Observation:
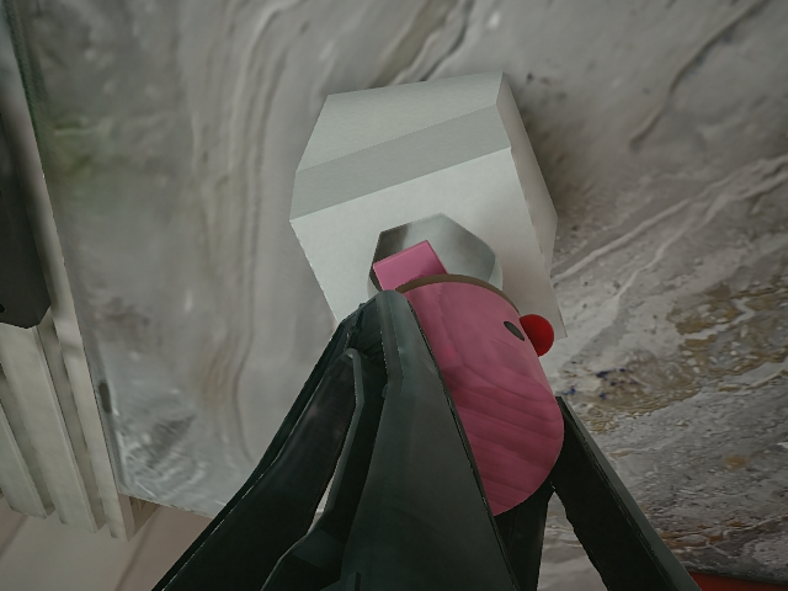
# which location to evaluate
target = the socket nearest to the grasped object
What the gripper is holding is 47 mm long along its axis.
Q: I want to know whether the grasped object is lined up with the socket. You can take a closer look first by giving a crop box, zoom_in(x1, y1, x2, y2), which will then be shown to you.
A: zoom_in(260, 120, 600, 460)
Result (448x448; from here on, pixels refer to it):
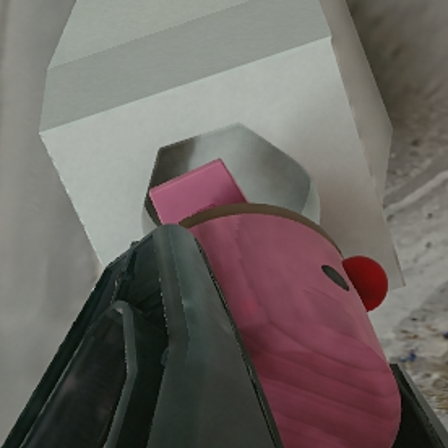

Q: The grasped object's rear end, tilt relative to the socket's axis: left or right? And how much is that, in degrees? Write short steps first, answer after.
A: Leading end at (222, 241)
30 mm back along its center line: (252, 358)
If it were straight, that would be at (238, 363)
The difference has a component of 15.4 px right
At about 7.39 px/mm, that's 15.4 / 7.39 = 2.1 mm
Its rear end leans asin(2.1 / 30) = 4° that way, so its leading end points left
Answer: Right, 4°

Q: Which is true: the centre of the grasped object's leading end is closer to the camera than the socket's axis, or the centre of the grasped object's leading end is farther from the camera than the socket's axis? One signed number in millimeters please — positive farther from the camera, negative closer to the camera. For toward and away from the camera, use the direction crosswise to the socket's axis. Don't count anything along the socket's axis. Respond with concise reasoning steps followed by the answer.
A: Leading end at (222, 241), socket at (231, 218)
Gap along the axis ≈ 7.0 mm
Pushed straight in, it lands at (219, 218)
Its miss has a component of 1.6 px closer to the camera
Scale that way ≈ 5.17 px/mm
Offset = 1.6 / 5.17 = 0.3 mm
Answer: -0.3

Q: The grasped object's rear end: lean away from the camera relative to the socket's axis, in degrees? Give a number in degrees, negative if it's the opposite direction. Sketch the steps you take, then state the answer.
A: Leading end at (222, 241)
30 mm back along its center line: (252, 358)
If it were straight, that would be at (238, 363)
The difference has a component of 2.5 px closer to the camera
At about 5.7 px/mm, that's 2.5 / 5.7 = 0.4 mm
Its rear end leans asin(0.4 / 30) = 1° that way, so its leading end points farther from the camera
Answer: -1
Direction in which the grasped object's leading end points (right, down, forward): [-0.10, -0.52, 0.85]
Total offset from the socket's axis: 1.9 mm
